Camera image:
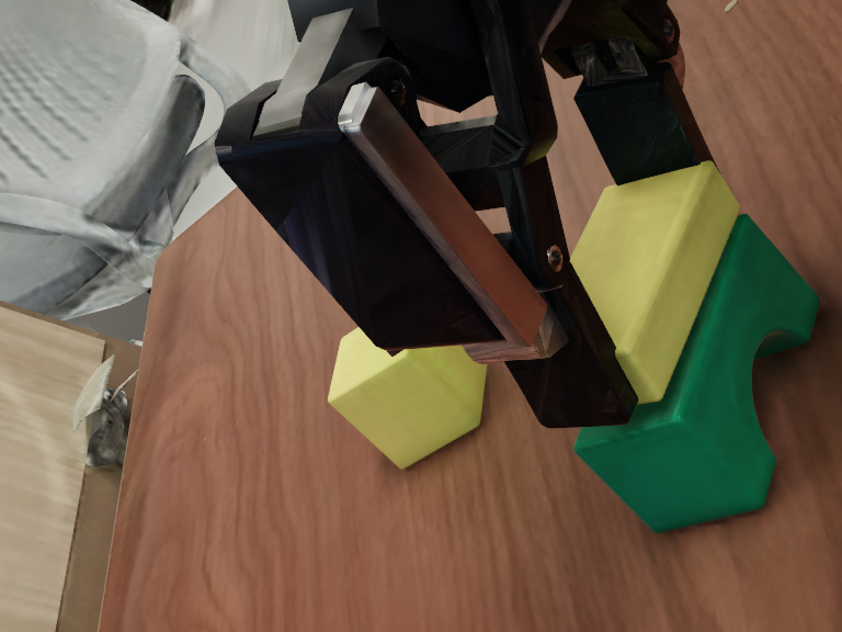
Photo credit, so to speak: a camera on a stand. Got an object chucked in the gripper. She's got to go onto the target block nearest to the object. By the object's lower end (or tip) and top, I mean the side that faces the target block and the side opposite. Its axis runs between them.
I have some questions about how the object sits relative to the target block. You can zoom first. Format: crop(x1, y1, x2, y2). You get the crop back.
crop(432, 150, 842, 560)
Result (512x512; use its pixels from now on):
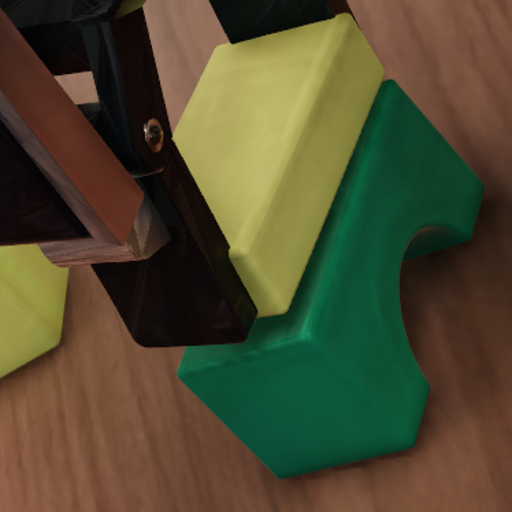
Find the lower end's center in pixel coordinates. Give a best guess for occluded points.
(270, 202)
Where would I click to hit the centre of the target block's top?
(285, 221)
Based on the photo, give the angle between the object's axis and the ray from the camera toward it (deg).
59°
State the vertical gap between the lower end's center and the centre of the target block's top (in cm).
0.4 cm
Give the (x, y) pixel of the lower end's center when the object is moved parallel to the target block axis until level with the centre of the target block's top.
(282, 215)
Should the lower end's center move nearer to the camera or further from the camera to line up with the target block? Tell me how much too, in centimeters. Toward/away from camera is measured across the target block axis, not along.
Nearer, 0.2 cm
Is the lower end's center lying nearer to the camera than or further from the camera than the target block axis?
Further
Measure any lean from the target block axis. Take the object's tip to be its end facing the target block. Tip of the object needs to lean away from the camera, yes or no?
No
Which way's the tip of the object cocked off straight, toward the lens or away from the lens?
Away
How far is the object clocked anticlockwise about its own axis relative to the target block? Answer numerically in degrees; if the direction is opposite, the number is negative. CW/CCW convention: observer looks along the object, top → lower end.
-1
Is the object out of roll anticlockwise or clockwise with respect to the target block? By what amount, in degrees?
Clockwise, 1°
